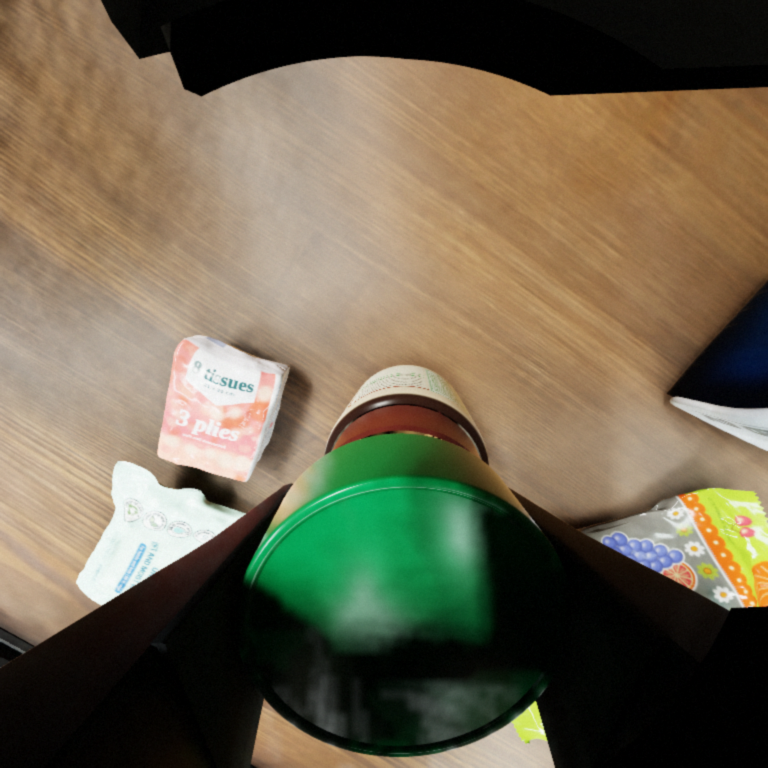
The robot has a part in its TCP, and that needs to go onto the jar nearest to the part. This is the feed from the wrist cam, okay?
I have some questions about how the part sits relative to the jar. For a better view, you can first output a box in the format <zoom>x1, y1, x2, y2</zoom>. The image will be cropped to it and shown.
<zoom>200, 350, 560, 710</zoom>
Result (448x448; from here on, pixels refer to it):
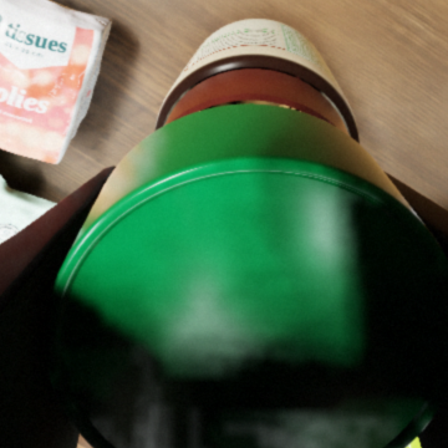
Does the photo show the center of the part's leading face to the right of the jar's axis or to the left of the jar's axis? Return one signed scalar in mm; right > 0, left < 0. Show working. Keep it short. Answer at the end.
Leading end at (246, 252), jar at (252, 197)
Gap along the axis ≈ 17.5 mm
Pushed straight on, it lands at (249, 196)
Its miss has a component of 2.3 px left
Scale that way ≈ 3.82 px/mm
Offset = 2.3 / 3.82 = 0.6 mm
Final answer: -0.6
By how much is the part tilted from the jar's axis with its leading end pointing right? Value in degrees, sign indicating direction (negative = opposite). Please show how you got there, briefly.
Leading end at (246, 252)
20 mm back along its center line: (255, 349)
If it were straight, that would be at (241, 356)
The difference has a component of 13.4 px right
At about 6.33 px/mm, that's 13.4 / 6.33 = 2.1 mm
Its rear end leans asin(2.1 / 20) = 6° that way, so its leading end points left
Final answer: -6
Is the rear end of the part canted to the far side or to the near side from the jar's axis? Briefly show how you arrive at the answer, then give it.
If it were straight, the part would be seen about 46° from end-on
It's seen about 42° from end-on
Its rear end leans 46 - 42 = 4° to the near side, so its leading end points to the far side
Final answer: near side
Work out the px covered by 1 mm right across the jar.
3.8
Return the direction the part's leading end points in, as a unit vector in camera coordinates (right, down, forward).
[-0.02, -0.18, 0.98]
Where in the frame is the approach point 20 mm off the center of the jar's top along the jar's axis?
(249, 263)
